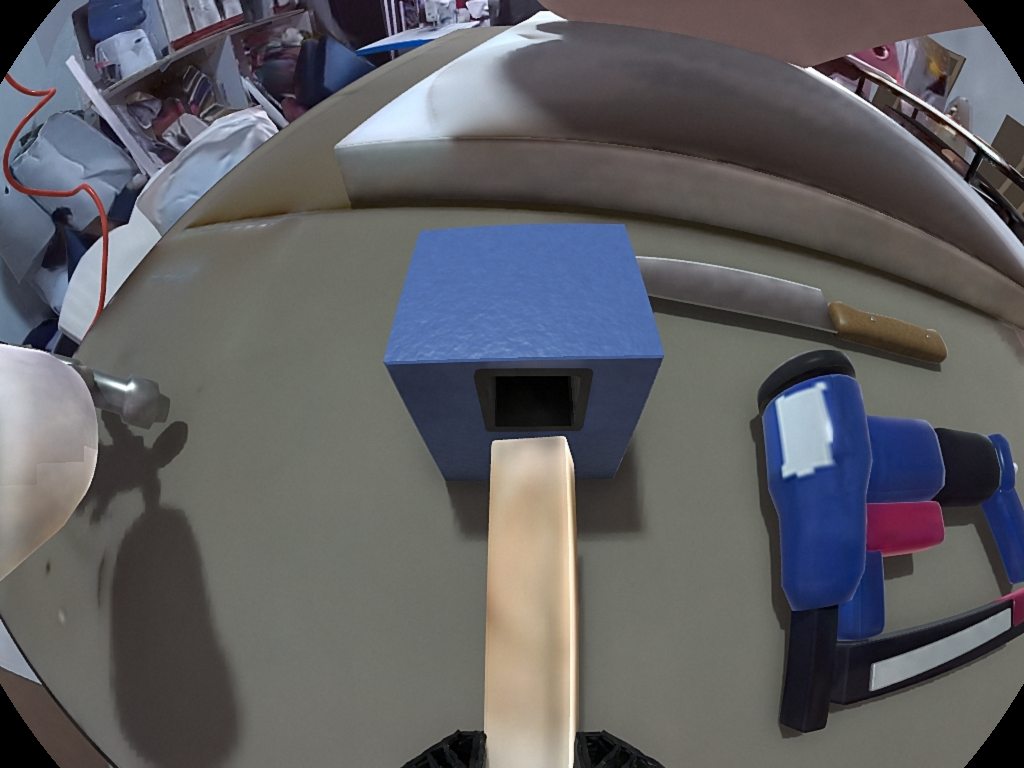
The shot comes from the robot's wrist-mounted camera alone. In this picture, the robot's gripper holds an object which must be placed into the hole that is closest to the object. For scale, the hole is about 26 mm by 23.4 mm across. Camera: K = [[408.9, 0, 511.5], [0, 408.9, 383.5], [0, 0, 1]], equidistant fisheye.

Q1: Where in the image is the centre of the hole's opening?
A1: (533, 403)
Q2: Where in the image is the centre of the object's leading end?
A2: (535, 450)
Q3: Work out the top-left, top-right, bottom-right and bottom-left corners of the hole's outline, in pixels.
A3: (485, 376), (581, 374), (573, 425), (494, 427)
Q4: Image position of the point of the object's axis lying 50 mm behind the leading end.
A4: (534, 656)
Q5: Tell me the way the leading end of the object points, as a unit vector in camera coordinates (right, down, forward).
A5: [0.02, -0.87, 0.49]
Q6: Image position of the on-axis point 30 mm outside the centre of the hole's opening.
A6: (535, 511)
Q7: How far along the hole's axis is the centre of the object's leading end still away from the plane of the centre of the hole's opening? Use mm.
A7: 14 mm
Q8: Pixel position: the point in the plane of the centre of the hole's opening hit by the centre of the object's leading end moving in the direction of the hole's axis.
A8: (534, 401)
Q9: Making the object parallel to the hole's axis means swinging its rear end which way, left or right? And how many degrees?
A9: right, 1 deg
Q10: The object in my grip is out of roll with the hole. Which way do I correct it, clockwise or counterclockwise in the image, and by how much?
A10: Clockwise, by 10°.
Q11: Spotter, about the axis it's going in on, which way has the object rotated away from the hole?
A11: Counterclockwise
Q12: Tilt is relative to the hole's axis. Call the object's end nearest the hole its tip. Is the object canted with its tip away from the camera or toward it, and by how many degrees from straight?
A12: Tip toward the camera, 5°
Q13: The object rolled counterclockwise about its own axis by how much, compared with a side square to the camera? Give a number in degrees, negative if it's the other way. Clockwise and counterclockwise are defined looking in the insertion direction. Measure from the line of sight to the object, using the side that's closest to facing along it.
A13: 10
